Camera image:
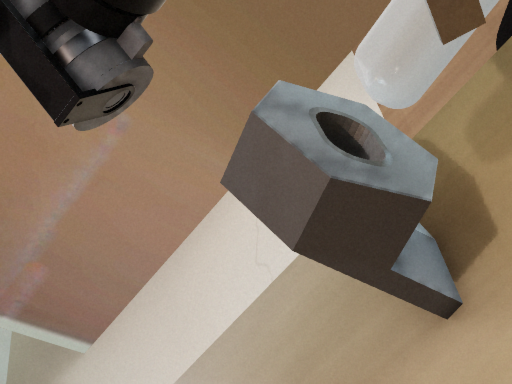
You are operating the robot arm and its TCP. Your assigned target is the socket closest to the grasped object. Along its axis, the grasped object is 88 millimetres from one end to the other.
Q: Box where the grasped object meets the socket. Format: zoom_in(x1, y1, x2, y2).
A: zoom_in(220, 0, 460, 240)
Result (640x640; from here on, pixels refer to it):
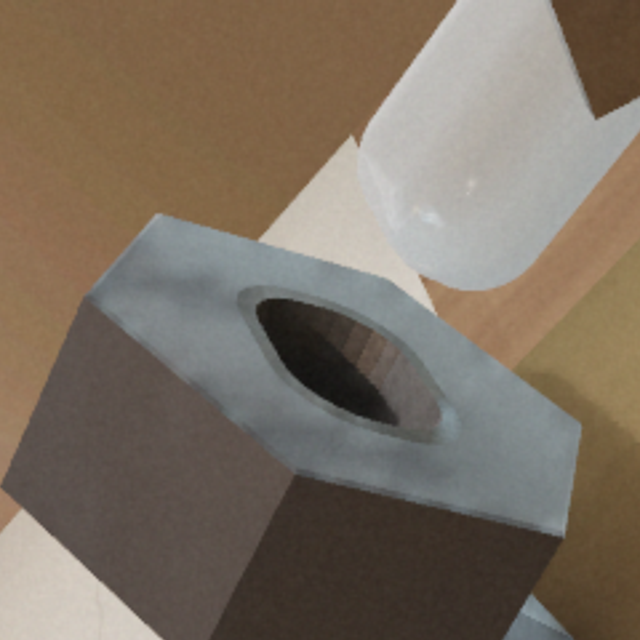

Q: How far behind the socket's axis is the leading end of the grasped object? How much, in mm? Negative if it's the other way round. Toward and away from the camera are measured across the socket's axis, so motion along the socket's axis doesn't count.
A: -0.1

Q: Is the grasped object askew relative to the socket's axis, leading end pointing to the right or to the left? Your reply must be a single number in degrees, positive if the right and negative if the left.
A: -10

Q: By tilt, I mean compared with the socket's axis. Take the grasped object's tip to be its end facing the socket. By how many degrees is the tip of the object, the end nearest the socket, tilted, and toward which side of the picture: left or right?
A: 10° to the left

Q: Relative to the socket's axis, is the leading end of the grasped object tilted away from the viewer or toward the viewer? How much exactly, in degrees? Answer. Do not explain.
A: 1° away

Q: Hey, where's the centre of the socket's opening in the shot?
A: (347, 361)

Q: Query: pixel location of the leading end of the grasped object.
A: (408, 246)

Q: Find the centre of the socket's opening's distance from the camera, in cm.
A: 32.5 cm

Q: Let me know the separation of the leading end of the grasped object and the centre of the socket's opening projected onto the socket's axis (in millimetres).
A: 20.8

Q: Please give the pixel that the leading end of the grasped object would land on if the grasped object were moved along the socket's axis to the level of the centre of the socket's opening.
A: (348, 362)

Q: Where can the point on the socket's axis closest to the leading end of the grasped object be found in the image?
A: (407, 245)
